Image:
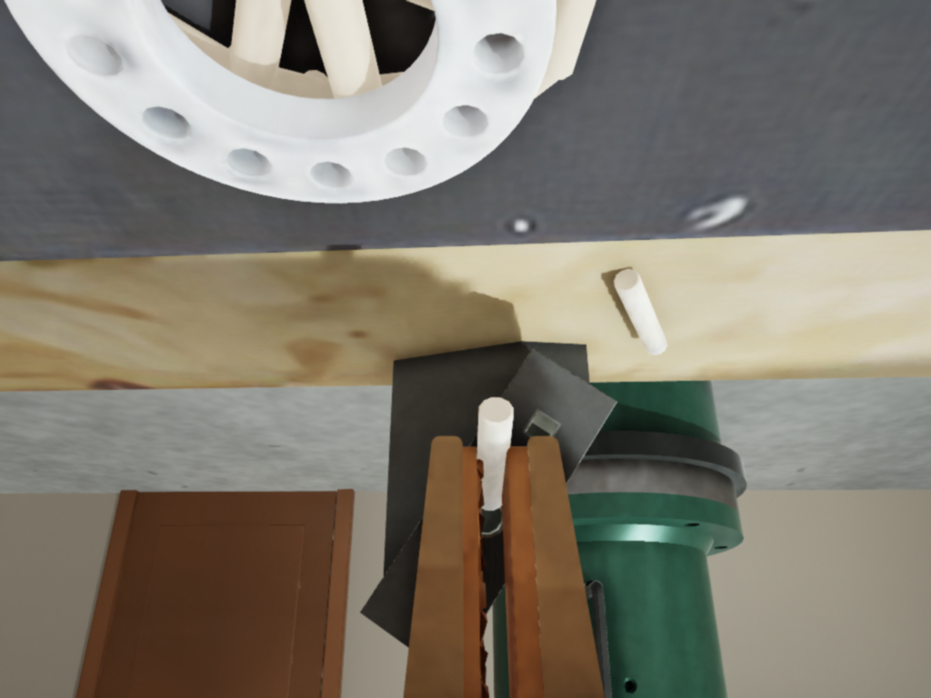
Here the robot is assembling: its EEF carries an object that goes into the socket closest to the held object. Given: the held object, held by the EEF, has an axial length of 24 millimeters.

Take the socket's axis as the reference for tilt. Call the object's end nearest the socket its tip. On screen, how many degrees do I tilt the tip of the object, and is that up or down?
28°, up
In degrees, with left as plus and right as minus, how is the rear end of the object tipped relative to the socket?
-2°
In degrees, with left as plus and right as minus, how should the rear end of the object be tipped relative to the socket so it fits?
+2°
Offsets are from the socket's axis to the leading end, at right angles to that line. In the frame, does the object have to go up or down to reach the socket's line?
It has to go down in the frame.
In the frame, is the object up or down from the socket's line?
It's up from the line in the frame.
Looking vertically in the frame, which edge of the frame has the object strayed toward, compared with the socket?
The top edge
